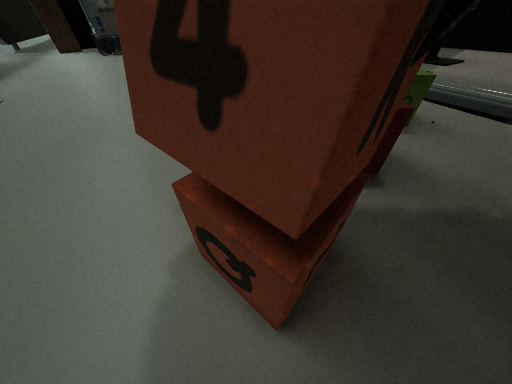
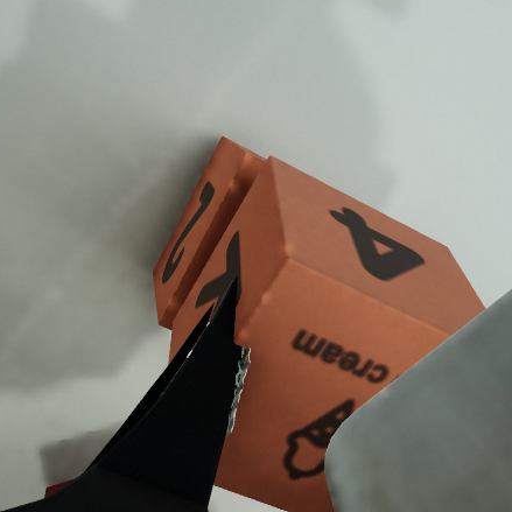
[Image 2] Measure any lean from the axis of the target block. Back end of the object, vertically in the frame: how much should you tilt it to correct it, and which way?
13°, up
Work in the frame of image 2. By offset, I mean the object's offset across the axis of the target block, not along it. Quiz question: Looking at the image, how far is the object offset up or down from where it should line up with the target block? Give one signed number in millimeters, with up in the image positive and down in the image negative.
+2.3 mm
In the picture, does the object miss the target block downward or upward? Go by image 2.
It misses upward in the picture.
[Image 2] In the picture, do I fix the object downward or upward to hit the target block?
Fix it downward in the picture.
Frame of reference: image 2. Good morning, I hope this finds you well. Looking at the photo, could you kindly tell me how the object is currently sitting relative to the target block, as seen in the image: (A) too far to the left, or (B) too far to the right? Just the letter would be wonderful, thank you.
B
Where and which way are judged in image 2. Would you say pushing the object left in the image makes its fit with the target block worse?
No
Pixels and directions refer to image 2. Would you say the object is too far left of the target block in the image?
No
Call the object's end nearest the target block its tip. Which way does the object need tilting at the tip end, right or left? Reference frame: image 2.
Left
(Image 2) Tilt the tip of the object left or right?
Left
